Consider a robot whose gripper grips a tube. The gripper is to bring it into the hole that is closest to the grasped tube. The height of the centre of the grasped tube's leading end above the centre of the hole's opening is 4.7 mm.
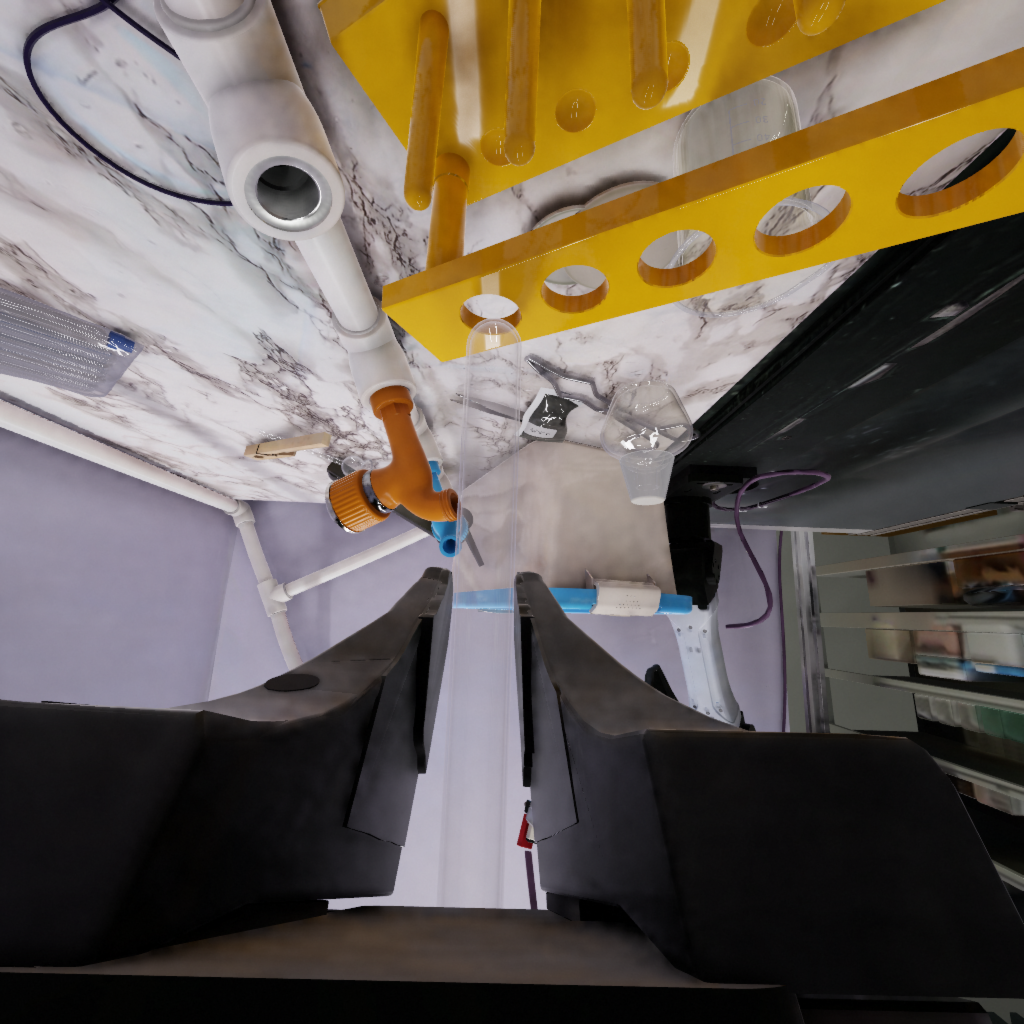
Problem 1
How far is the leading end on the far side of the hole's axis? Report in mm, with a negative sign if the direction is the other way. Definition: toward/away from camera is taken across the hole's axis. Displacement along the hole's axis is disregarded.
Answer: -2.9

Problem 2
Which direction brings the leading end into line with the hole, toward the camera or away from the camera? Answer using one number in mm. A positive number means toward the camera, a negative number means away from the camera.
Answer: -2.9

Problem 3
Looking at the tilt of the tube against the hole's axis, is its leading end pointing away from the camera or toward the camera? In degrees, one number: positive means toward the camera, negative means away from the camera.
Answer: +4

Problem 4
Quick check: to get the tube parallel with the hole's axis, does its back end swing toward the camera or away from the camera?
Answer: Toward

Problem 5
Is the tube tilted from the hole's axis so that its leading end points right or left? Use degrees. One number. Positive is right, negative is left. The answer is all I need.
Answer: 0

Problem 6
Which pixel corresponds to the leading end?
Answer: [495, 322]

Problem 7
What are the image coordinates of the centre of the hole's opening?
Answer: [490, 315]

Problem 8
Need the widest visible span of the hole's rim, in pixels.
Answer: 60

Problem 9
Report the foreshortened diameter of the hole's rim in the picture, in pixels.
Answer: 39

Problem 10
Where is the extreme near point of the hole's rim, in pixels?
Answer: [491, 294]

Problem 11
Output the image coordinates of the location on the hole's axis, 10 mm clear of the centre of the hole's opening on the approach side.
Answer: [489, 340]

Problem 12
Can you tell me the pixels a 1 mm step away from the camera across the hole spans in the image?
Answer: 1.8

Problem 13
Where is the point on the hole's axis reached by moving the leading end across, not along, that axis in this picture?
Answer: [490, 327]

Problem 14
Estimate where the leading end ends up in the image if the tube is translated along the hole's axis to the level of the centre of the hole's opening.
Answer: [495, 311]
